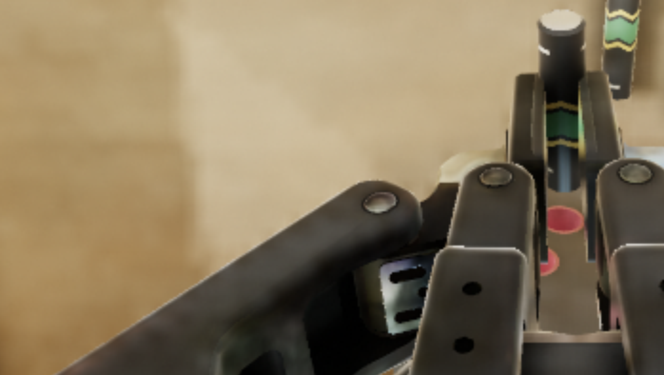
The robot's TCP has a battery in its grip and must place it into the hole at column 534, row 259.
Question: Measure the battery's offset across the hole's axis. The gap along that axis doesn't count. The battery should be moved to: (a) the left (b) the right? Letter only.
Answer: a
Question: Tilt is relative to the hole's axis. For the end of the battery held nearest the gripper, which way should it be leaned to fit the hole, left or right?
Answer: right
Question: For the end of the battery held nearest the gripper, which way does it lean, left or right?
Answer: left
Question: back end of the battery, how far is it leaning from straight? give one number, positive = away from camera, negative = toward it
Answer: -11°
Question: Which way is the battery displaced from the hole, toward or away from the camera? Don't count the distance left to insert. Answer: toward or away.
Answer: toward
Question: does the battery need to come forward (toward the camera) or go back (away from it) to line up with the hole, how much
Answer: back, 5.5 mm
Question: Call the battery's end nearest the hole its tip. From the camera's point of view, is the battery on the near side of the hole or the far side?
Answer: The near side.
